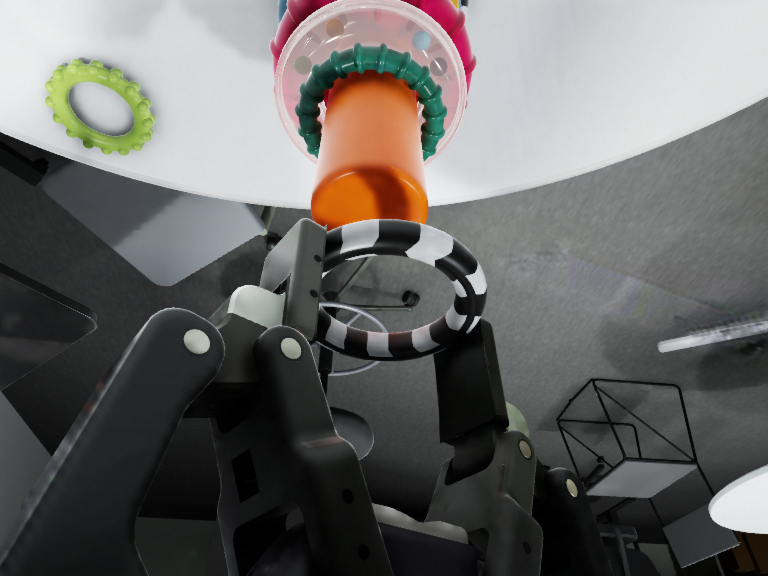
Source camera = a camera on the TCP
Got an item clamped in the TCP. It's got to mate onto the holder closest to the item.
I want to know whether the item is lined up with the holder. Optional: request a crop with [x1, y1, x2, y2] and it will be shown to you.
[270, 140, 540, 410]
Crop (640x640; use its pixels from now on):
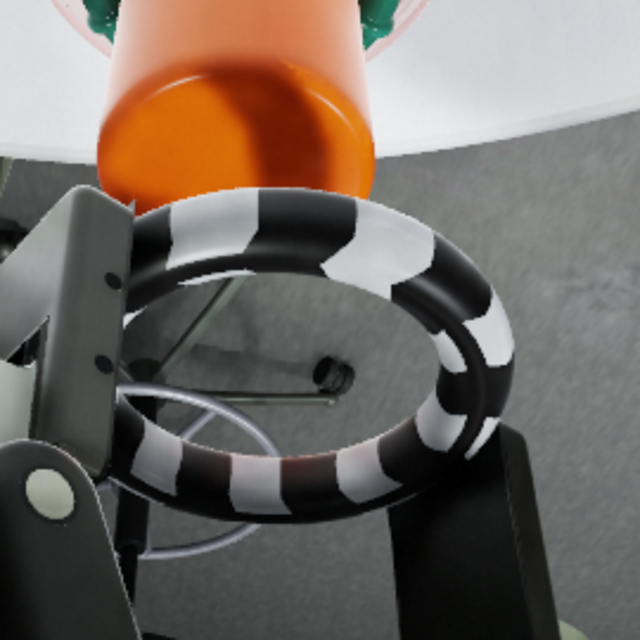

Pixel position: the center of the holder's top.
(235, 182)

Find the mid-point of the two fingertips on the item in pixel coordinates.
(277, 334)

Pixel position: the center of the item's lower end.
(274, 344)

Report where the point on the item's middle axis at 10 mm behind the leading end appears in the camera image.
(273, 404)

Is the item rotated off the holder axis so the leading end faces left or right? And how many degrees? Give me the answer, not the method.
right, 1°

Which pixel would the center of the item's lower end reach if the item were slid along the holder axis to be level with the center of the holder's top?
(273, 197)

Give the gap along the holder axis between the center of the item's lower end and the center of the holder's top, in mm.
28.2 mm

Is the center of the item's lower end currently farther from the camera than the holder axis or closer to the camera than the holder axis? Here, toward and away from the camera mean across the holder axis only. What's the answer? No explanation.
farther

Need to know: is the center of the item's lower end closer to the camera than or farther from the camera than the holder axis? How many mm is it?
farther, 2.7 mm
